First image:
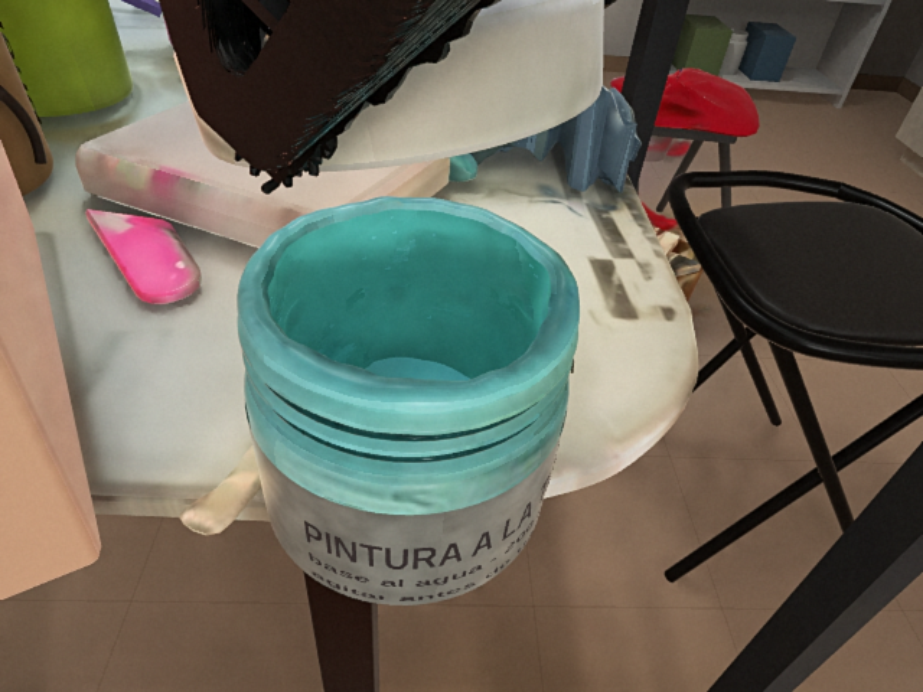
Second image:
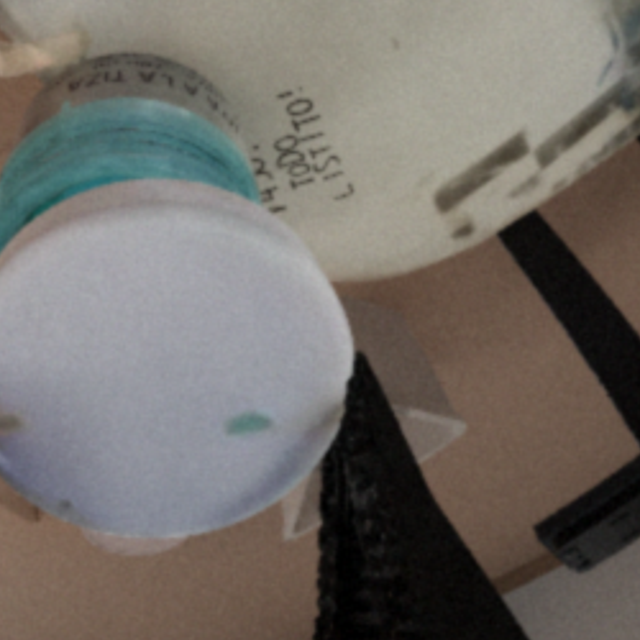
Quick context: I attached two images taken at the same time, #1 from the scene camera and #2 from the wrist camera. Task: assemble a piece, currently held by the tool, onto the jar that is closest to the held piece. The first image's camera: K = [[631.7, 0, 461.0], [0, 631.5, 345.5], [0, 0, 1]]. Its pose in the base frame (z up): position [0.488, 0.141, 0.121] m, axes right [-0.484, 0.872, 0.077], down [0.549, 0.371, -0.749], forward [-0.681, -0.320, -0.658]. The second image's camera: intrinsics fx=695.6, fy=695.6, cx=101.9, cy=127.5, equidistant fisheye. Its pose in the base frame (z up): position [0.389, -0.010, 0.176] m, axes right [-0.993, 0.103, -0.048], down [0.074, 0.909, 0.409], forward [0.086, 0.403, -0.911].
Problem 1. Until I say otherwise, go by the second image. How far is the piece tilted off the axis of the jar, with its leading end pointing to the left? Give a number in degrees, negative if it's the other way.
-0.3
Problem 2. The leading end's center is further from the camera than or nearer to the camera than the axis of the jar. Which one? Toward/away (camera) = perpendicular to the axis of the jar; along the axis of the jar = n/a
nearer
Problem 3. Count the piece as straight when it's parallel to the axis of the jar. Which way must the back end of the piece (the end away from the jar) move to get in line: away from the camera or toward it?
Away from the camera
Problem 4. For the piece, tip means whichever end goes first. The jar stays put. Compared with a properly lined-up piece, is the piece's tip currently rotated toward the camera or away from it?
The tip is rotated 13.0° away from the camera.
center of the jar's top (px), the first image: (414, 275)
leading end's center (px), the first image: (403, 103)
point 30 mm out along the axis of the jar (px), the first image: (420, 127)
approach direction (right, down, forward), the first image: [-0.08, 0.75, 0.66]
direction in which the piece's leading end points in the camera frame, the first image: [0.11, 0.82, 0.56]
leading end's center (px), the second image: (154, 353)
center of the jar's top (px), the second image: (126, 290)
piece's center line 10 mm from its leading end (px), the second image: (155, 380)
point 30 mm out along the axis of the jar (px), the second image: (122, 382)
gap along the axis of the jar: 30 mm
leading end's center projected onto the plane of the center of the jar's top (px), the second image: (153, 262)
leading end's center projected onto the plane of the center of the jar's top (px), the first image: (401, 248)
